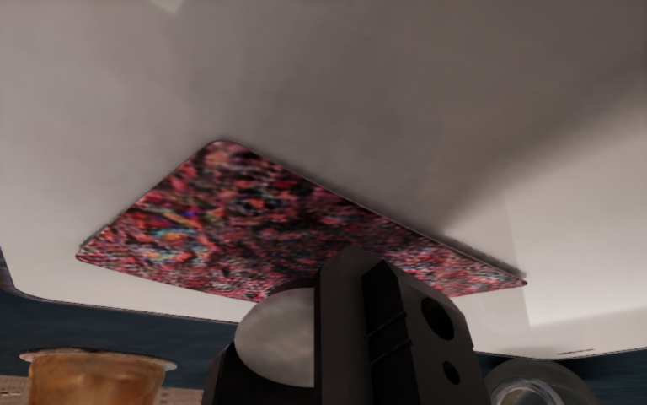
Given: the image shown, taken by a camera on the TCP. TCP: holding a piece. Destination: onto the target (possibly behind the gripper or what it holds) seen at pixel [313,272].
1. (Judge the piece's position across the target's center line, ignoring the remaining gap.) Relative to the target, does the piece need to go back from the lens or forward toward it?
Back from the lens, 3.9 mm.

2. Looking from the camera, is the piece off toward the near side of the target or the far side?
Near side

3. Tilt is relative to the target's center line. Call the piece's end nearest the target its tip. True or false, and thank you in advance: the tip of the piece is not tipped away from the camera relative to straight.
False

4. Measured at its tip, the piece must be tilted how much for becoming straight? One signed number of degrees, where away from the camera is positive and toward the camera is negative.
-22°
